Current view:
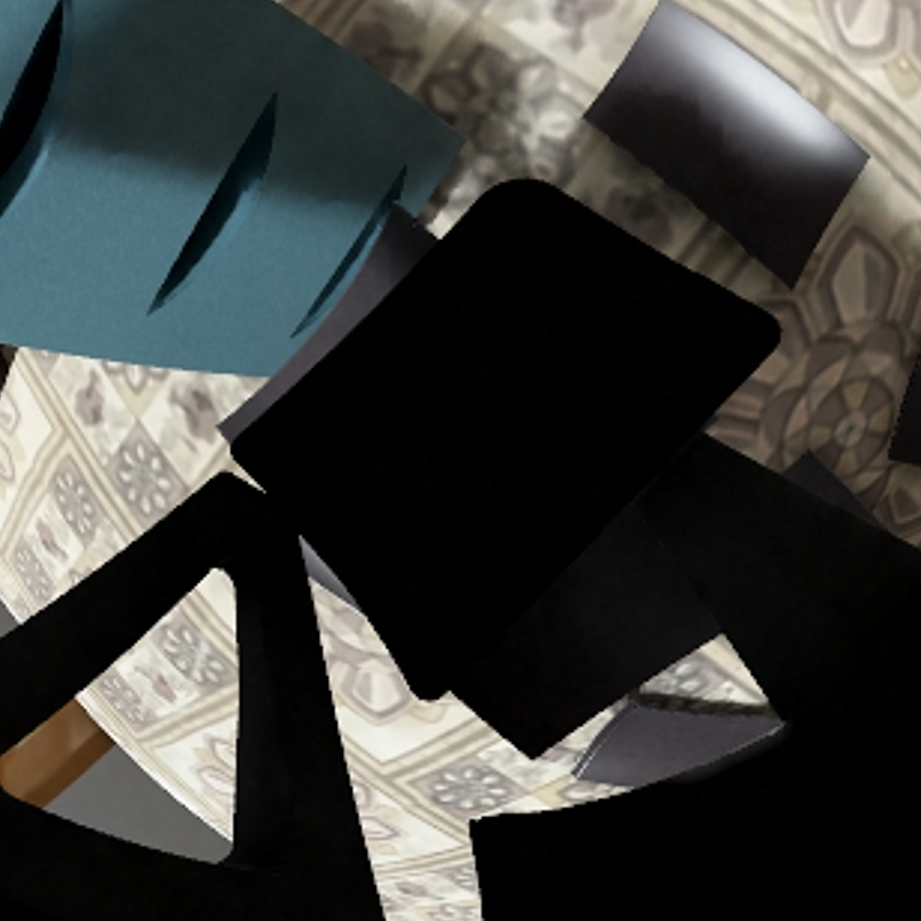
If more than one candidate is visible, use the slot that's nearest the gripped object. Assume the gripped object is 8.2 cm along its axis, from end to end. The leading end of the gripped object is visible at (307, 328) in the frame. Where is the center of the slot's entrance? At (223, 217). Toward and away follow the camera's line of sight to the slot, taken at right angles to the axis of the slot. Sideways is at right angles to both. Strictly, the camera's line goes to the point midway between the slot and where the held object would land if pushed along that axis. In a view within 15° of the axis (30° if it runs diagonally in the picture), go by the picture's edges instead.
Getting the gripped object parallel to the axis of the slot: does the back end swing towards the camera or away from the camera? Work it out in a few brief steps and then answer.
If it were straight, the gripped object would be seen about 55° from end-on
It's seen about 69° from end-on
Its back end leans 69 - 55 = 14° away from the camera, so its leading end points towards the camera
Answer: Towards

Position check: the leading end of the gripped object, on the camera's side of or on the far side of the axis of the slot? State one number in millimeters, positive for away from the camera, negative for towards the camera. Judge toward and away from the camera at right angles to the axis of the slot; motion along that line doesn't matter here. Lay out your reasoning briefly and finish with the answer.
Leading end at (307, 328), slot at (223, 217)
Gap along the axis ≈ 31.6 mm
Pushed straight in, it lands at (227, 224)
Its miss has a component of 7.6 px away from the camera
Scale that way ≈ 3.86 px/mm
Offset = 7.6 / 3.86 = 2.0 mm
Answer: 2.0

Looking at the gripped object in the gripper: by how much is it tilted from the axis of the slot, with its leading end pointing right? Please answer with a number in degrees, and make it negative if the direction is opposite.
-3

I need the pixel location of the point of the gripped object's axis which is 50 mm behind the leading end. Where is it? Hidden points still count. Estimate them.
(532, 562)
